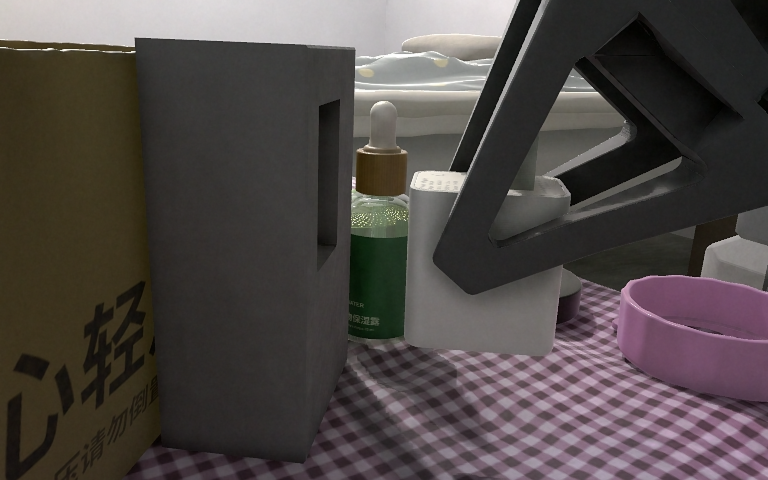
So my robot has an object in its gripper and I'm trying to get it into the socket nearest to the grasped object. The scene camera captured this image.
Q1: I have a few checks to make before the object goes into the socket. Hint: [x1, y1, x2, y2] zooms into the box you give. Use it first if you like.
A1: [90, 0, 560, 470]
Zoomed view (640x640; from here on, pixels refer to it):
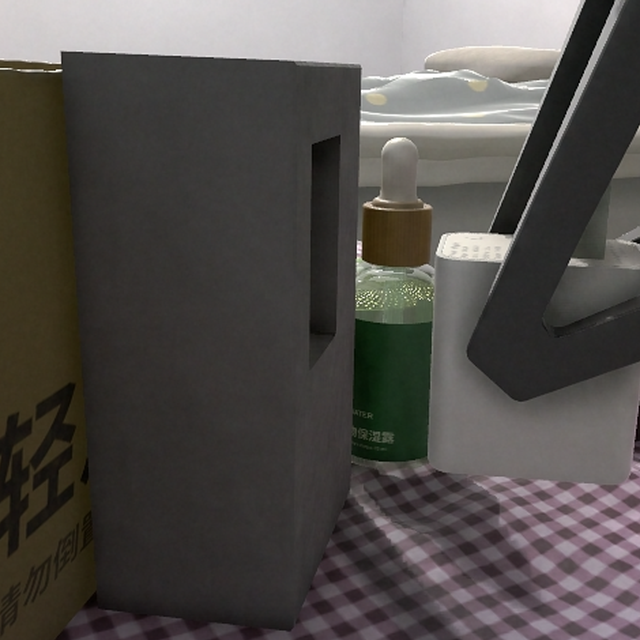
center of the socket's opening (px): (325, 249)
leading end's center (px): (434, 348)
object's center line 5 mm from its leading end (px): (458, 350)
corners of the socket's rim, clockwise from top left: (311, 144), (340, 134), (336, 334), (309, 373)
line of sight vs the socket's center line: 78 degrees
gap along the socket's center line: 24 mm
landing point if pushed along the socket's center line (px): (317, 339)
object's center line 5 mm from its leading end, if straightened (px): (458, 350)
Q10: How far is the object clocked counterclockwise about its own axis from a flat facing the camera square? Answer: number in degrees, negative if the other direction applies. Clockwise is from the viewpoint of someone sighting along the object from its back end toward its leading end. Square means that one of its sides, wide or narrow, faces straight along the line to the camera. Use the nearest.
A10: 19
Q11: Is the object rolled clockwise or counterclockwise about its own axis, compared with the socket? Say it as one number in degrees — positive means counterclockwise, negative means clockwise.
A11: 1
